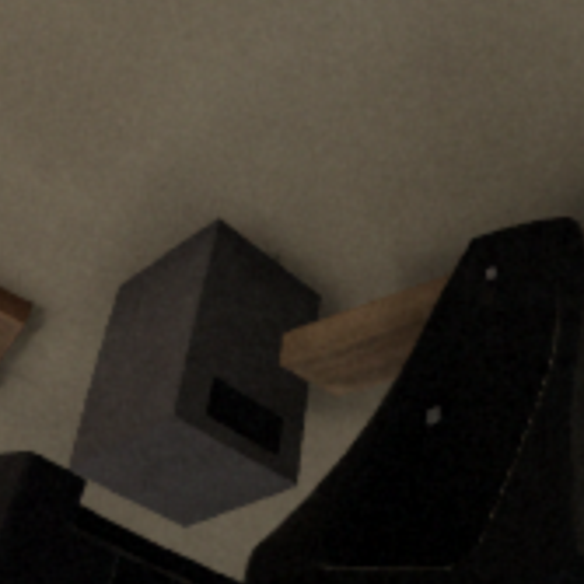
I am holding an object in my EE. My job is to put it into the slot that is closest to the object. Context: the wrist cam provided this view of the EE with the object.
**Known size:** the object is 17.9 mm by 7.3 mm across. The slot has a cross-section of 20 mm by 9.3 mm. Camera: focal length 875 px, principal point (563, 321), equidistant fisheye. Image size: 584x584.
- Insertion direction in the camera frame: [-0.85, 0.36, 0.38]
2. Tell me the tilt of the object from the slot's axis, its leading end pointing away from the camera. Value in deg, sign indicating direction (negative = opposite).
-1
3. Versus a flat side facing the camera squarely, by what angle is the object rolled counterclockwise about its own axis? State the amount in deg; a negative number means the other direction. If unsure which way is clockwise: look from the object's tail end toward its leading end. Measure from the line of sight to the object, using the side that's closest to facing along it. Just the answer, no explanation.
-34
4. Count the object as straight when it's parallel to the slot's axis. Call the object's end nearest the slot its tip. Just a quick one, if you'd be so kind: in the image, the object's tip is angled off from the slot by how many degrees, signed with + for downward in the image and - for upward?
-6°
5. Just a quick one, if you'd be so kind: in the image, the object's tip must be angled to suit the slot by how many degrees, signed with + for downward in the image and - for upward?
+6°
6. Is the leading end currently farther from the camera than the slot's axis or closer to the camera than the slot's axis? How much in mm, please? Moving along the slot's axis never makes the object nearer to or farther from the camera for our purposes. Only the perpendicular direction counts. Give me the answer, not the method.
8.8 mm farther
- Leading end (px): (310, 366)
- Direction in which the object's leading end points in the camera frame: [-0.89, 0.27, 0.36]
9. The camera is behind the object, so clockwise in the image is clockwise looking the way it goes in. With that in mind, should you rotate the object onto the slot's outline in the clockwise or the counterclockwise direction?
Rotate it in the clockwise direction.
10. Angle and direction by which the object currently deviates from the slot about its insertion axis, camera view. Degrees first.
7° counterclockwise
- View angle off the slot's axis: 46 degrees
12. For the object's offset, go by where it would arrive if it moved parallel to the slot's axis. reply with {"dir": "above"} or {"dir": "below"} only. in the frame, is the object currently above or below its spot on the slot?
{"dir": "above"}
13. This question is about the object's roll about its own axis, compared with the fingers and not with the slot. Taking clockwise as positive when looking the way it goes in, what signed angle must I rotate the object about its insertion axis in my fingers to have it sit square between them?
6°
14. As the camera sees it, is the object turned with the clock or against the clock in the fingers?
against
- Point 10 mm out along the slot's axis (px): (278, 401)
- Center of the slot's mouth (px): (246, 416)
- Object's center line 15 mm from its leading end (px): (367, 347)
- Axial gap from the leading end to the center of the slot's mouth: 14.1 mm
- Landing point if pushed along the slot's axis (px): (264, 388)
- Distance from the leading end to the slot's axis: 9.5 mm
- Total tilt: 6 degrees
